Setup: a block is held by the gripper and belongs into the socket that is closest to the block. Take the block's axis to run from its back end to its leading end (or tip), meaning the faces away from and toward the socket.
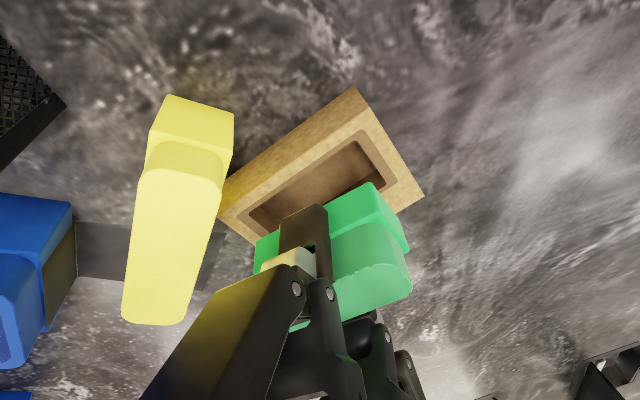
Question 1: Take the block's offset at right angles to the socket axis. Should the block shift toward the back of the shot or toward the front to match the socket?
Toward the front
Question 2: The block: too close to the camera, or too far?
Too far
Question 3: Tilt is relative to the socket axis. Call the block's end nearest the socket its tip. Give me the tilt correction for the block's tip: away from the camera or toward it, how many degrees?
Away from the camera, 3°
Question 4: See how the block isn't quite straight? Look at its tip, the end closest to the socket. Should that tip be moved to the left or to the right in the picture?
Left
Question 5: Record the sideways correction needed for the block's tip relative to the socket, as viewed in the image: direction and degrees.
Left, 7°
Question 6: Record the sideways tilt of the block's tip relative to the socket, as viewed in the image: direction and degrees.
Right, 7°
